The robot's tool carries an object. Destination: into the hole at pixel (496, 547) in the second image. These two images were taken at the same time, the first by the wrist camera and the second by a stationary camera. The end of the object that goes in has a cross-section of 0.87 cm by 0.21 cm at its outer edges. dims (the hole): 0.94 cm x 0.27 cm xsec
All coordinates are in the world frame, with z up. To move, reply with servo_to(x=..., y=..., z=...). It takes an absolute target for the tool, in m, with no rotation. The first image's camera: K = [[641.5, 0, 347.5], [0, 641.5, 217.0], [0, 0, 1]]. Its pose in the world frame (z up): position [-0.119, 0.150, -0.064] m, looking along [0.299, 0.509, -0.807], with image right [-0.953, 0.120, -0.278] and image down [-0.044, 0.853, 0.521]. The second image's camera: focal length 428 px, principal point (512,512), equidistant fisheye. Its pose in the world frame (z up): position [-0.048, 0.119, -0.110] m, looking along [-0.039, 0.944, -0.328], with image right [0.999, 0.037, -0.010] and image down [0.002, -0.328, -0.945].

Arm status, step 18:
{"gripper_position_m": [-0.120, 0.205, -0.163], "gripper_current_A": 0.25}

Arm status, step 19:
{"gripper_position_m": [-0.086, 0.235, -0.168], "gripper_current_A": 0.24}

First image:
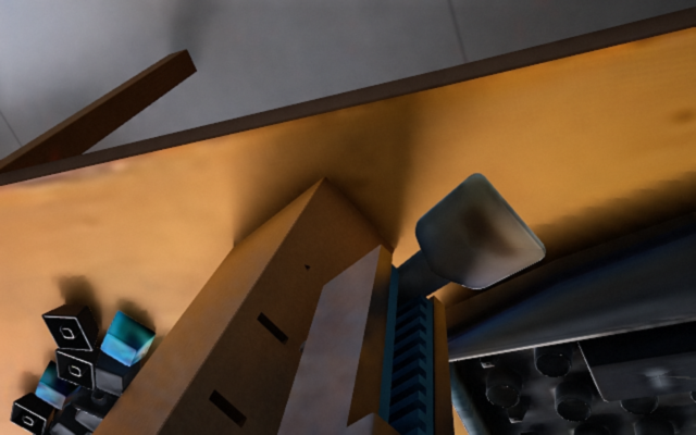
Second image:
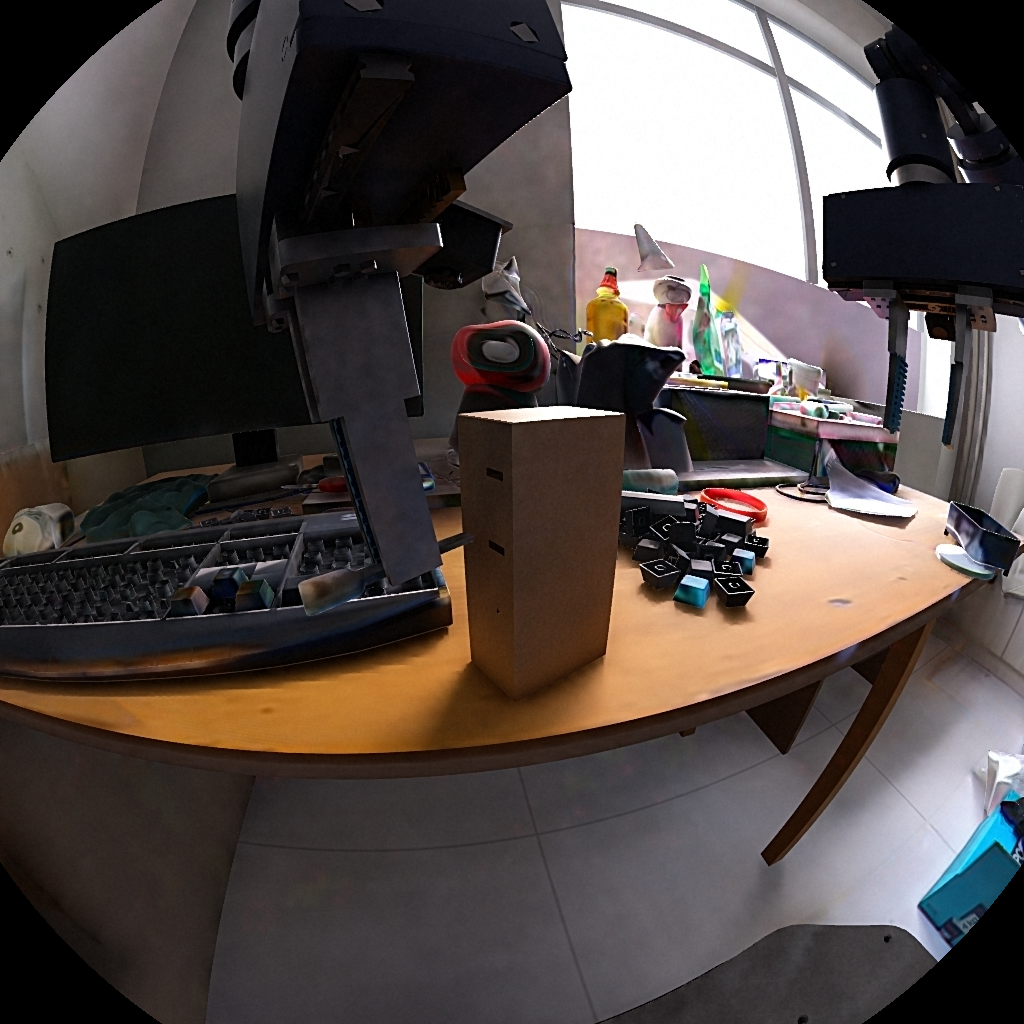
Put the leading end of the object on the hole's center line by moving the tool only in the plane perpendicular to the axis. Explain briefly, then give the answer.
Now at [-0.086, 0.235, -0.168]
Move by [0.005, -0.007, -0.002]
x: -0.086 + 0.005 = -0.081
y: 0.235 - 0.007 = 0.228
z: -0.168 - 0.002 = -0.170
Answer: servo_to(x=-0.081, y=0.228, z=-0.170)

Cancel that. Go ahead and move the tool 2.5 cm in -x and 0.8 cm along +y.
servo_to(x=-0.111, y=0.243, z=-0.168)

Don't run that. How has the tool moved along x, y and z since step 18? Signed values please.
[0.034, 0.030, -0.005]
